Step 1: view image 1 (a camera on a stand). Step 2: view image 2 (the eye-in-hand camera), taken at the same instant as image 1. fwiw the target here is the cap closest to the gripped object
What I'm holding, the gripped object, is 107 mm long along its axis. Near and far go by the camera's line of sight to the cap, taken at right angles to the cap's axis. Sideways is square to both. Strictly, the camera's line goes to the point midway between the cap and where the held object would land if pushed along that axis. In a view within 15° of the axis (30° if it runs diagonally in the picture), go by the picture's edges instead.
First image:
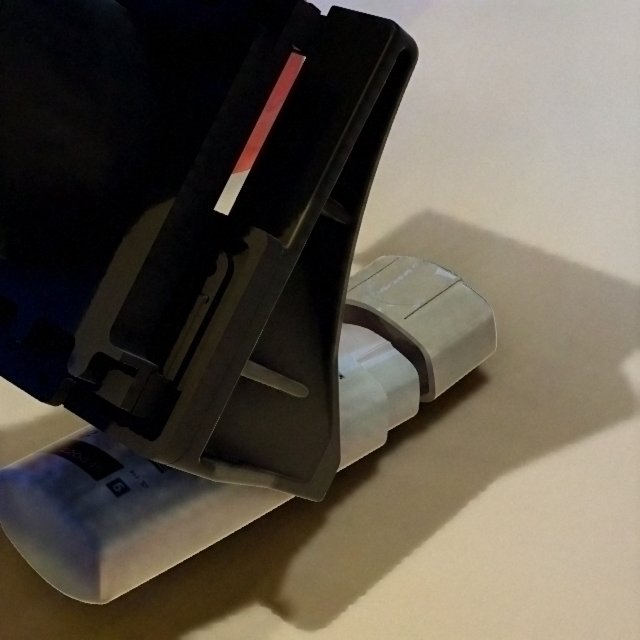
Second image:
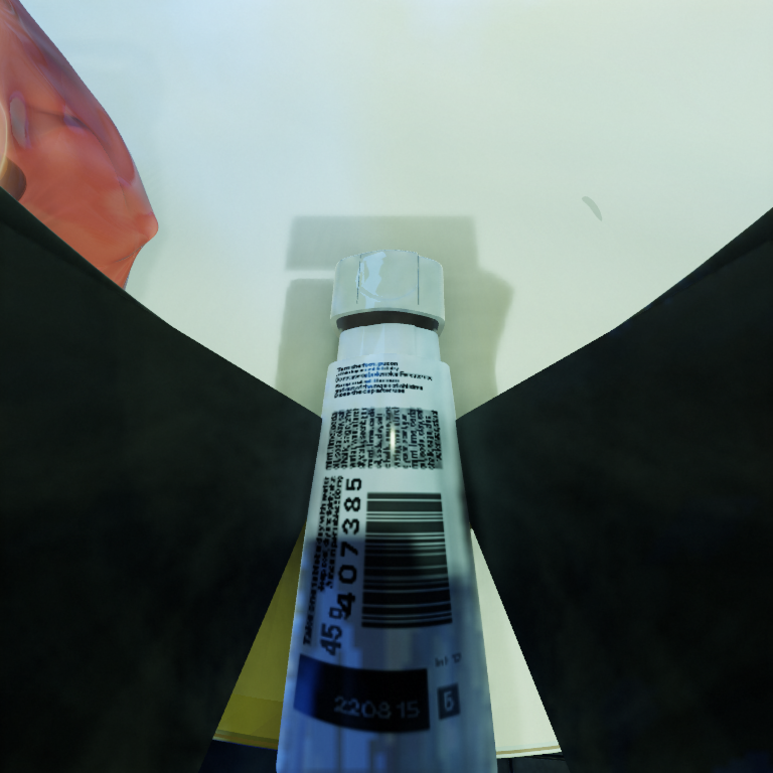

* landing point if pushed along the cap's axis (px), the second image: (389,333)
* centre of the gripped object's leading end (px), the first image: (365,367)
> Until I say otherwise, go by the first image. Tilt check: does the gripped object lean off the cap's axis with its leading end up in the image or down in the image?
down
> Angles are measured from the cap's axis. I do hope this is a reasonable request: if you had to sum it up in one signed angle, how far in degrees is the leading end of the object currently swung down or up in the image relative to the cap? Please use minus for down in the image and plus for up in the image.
-6.7°
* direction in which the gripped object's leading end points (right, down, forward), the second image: [0.01, -0.89, 0.45]
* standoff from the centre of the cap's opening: 4.7 mm
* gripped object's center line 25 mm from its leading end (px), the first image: (301,402)
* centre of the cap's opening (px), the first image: (374,348)
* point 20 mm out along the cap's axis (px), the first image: (323,385)
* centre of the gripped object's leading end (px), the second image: (388,344)
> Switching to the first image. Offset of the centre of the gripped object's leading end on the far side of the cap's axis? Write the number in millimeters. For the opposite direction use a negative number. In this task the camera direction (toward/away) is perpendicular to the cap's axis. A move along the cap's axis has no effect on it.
2.1
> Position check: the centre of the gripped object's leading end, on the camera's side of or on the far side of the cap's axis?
far side
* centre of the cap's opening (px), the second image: (387,329)
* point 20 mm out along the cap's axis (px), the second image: (386,375)
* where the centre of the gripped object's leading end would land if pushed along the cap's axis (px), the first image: (377,359)
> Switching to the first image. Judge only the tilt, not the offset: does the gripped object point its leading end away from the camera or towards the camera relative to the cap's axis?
away
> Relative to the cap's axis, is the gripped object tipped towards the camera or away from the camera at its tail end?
towards
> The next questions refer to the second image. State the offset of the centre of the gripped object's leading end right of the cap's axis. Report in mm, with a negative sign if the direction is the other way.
0.6
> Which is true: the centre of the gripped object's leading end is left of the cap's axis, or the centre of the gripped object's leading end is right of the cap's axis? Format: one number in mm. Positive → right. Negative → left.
0.6
